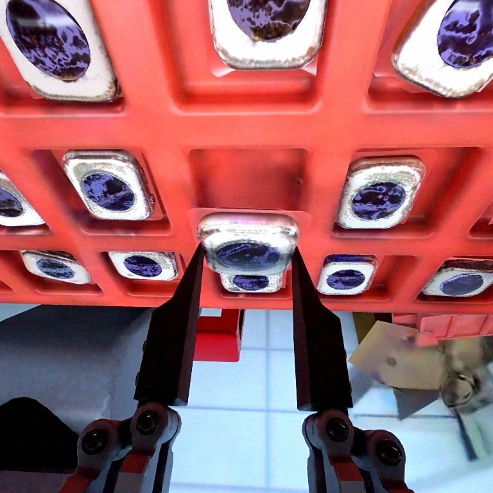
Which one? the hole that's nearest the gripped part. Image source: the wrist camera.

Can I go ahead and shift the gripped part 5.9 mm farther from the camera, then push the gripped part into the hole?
Not yet. Tilt the gripped part's rear end 11° closer to the camera, pivoting on its leading end. Turn it 4° counterclockwise, as seen from its rear end. Then make that move, and push it straight in.
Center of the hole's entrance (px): (249, 198)
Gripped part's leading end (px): (248, 236)
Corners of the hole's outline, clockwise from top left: (181, 148), (315, 146), (301, 236), (202, 235)
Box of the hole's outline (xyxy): [181, 146, 315, 236]
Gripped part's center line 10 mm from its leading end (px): (248, 257)
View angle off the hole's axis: 42°
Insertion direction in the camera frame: [0.04, -0.78, 0.63]
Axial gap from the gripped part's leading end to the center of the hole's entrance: 30.9 mm
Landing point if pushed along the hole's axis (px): (251, 189)
